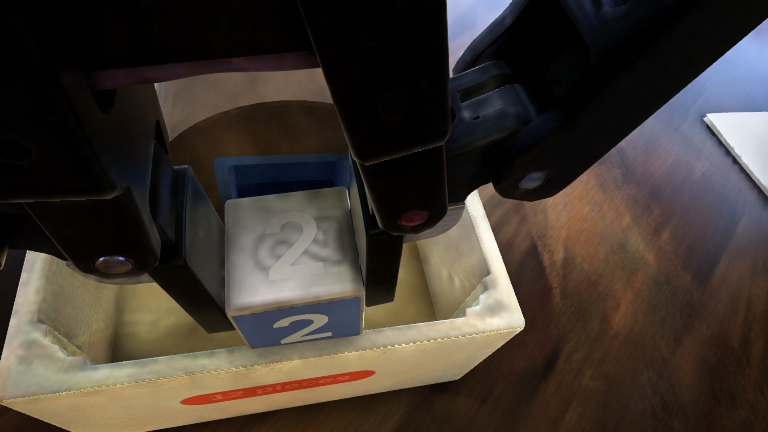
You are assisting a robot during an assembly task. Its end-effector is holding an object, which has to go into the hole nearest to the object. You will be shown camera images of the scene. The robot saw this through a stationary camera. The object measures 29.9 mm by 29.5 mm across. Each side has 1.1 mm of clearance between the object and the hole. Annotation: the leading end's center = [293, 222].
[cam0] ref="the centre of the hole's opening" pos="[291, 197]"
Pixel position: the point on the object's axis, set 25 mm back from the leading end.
[301, 308]
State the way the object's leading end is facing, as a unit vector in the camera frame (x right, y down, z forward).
[-0.19, -0.83, 0.52]
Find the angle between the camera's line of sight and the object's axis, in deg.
57.5°
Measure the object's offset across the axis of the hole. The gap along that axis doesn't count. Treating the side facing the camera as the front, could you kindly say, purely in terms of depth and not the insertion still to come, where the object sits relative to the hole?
In front of it
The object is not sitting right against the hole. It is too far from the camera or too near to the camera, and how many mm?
Too near to the camera, by 2.4 mm.
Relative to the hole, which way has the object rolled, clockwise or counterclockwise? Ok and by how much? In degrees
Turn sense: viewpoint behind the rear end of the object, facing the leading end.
counterclockwise, 7.1°
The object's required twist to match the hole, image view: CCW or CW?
CW
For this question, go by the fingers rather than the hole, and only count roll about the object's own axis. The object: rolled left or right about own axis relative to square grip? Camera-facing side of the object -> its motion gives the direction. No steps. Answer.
right
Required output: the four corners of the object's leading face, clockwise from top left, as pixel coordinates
[223, 197], [346, 183], [347, 241], [247, 255]
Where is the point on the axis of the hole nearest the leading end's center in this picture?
[294, 226]
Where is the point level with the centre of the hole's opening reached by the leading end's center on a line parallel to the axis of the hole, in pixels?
[289, 193]
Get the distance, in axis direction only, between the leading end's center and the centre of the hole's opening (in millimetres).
9.7 mm
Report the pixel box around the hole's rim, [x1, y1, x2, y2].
[226, 160, 353, 230]
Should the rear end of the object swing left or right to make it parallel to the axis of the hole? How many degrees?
right, 0.6°
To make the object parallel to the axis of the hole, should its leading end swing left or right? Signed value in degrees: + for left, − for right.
0.6
